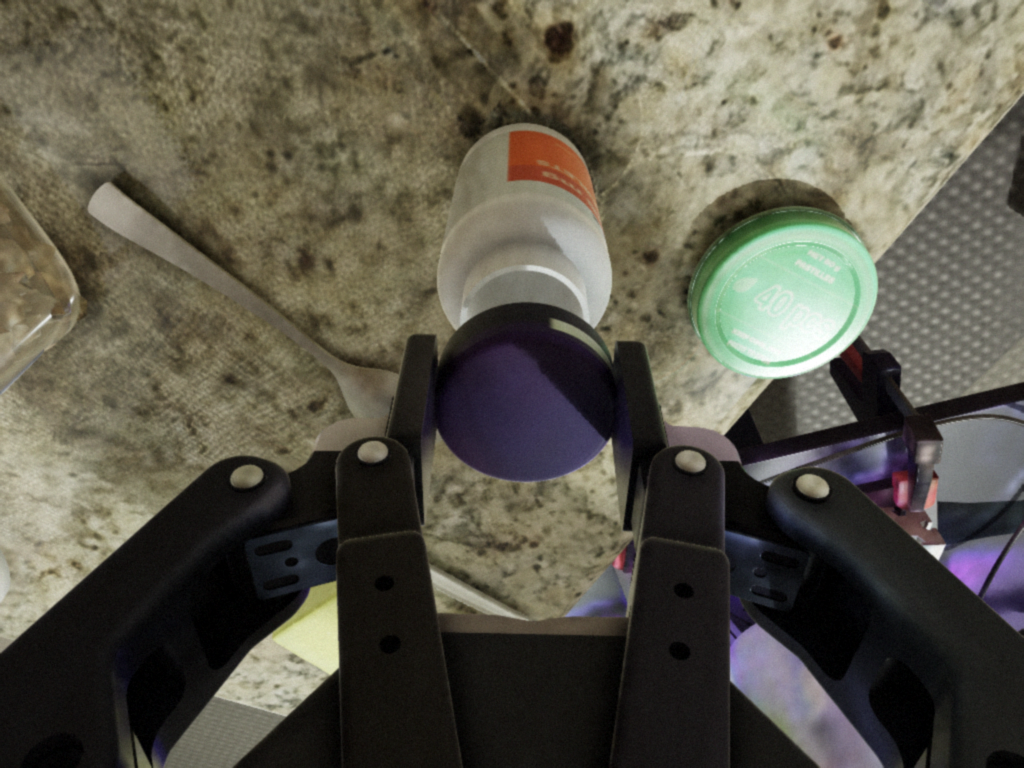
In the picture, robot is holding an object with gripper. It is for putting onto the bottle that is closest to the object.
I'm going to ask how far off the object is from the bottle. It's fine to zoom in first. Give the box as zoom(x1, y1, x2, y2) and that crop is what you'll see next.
zoom(380, 140, 740, 500)
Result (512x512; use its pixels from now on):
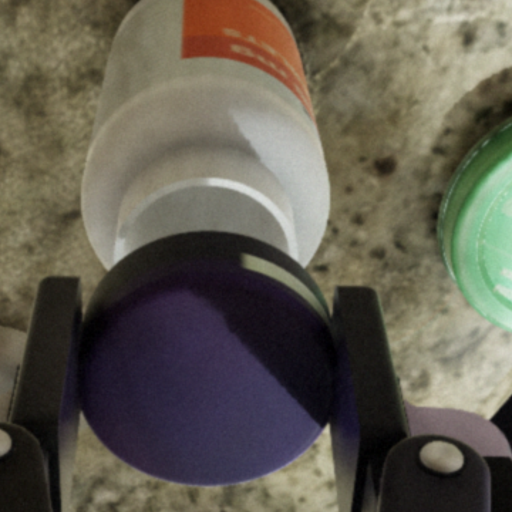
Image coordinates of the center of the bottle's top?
(205, 262)
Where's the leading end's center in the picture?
(207, 338)
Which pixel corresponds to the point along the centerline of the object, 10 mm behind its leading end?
(207, 375)
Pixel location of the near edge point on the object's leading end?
(205, 228)
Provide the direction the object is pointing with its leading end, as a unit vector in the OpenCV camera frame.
[0.01, -0.57, 0.82]
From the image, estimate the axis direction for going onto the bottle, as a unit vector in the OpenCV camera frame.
[0.01, -0.57, 0.82]
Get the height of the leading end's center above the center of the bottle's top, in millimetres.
28.4 mm
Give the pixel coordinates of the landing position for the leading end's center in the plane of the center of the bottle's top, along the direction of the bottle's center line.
(206, 252)
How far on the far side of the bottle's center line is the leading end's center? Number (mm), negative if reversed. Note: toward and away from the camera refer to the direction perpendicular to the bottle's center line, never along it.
-2.0
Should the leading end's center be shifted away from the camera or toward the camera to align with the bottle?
away
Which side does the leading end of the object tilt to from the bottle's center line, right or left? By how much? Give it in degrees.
0 degrees
